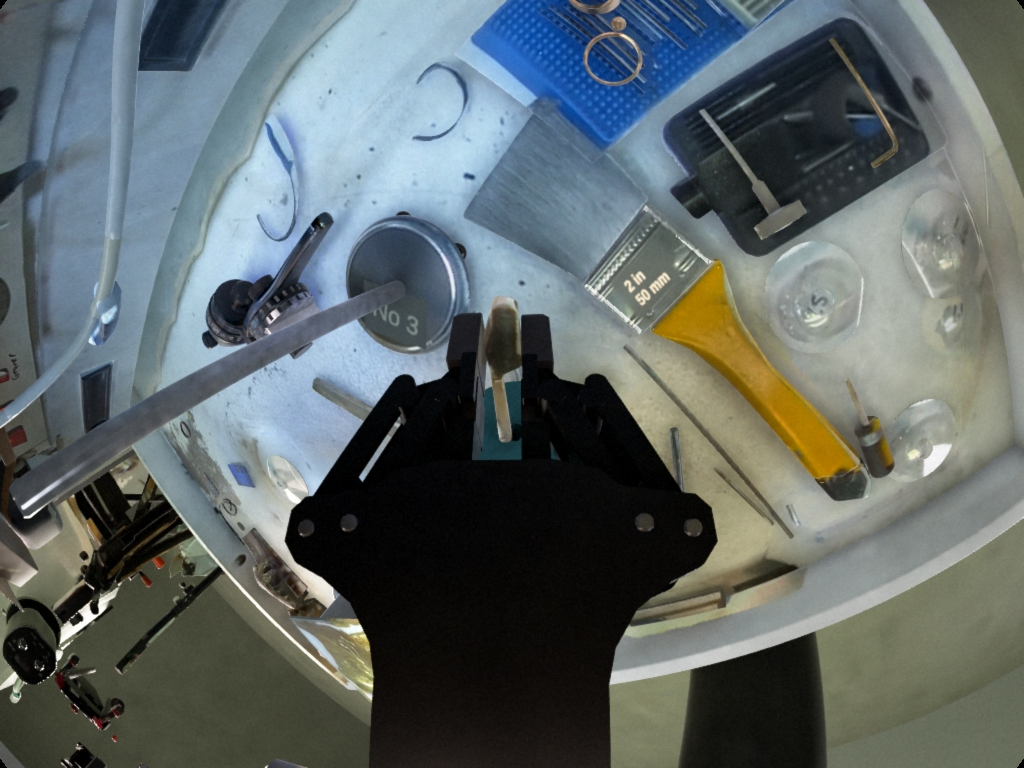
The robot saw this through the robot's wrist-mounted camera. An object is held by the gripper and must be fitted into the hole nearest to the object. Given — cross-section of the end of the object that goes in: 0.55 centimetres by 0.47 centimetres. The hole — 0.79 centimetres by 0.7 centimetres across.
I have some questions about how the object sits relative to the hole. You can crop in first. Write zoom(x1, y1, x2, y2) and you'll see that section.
zoom(460, 390, 560, 490)
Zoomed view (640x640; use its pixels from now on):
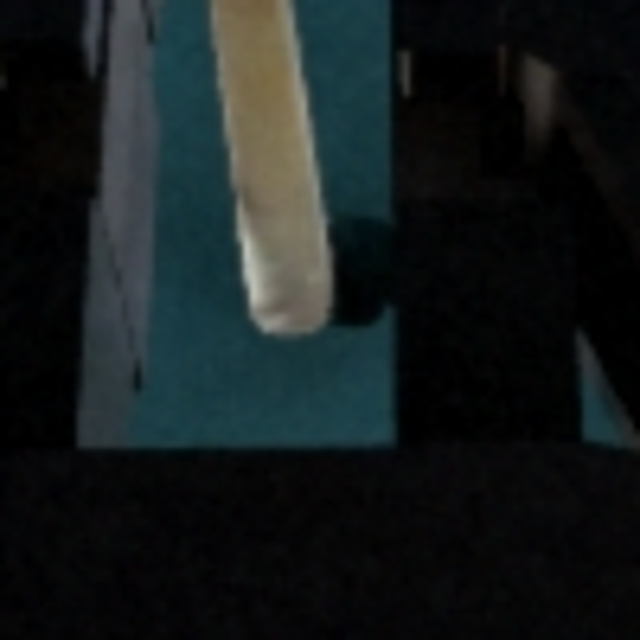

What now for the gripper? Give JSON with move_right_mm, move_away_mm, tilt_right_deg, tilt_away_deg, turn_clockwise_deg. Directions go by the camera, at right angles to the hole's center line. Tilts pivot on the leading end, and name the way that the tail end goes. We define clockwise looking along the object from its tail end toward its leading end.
{"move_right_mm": 3.4, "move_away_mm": 1.7, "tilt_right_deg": -5, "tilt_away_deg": -3, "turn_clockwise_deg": 19}

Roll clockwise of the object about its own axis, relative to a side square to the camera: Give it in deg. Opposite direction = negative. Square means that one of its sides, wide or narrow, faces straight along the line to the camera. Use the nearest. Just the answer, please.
6

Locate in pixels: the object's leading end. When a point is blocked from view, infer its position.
(293, 303)

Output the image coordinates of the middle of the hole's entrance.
(341, 268)

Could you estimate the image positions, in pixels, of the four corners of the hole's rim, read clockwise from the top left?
(306, 205), (413, 226), (377, 334), (267, 311)

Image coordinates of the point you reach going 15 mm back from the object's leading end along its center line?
(272, 154)

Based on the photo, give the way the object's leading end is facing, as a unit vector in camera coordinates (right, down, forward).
[0.07, 0.66, 0.75]

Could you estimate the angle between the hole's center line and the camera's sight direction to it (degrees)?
32°

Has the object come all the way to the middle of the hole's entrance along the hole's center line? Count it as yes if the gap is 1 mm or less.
Yes

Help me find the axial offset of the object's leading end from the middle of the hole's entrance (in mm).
0.4 mm

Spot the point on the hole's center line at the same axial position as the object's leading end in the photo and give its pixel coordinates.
(340, 265)

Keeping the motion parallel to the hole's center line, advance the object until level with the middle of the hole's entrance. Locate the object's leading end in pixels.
(294, 306)
